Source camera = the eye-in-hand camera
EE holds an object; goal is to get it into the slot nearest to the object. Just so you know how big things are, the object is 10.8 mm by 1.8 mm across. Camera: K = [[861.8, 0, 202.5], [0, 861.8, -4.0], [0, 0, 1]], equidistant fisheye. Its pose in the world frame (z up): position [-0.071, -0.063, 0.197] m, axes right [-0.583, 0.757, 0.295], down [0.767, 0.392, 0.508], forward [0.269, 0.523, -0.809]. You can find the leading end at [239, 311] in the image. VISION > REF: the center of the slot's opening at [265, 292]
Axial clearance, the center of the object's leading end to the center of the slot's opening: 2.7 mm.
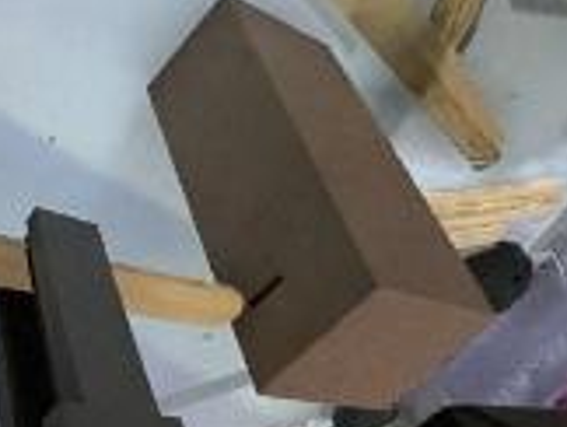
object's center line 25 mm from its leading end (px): [144, 293]
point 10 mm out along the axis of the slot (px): [231, 283]
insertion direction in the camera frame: [0.76, 0.39, 0.52]
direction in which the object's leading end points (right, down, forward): [0.79, 0.35, 0.50]
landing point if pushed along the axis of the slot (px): [247, 313]
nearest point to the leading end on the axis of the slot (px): [256, 289]
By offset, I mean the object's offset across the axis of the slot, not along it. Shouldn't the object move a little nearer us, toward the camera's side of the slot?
Yes
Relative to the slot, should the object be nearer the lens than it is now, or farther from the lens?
Nearer
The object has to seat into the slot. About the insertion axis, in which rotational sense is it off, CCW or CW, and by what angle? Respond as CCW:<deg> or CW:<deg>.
CCW:10.7
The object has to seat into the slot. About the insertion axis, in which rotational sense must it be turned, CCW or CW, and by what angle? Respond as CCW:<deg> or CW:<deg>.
CW:10.7
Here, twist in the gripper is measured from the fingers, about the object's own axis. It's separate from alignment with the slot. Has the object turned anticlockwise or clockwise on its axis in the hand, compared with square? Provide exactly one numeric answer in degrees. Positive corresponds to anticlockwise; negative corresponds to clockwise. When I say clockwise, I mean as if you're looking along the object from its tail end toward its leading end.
7.4
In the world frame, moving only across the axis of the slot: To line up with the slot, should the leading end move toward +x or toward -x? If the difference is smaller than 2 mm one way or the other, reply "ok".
-x
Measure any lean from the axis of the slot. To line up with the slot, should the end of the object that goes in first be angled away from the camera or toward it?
away
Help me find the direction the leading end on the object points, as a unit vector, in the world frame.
[-0.06, 1.00, 0.01]
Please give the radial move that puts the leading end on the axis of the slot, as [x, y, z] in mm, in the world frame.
[-6.7, 0.0, -0.6]
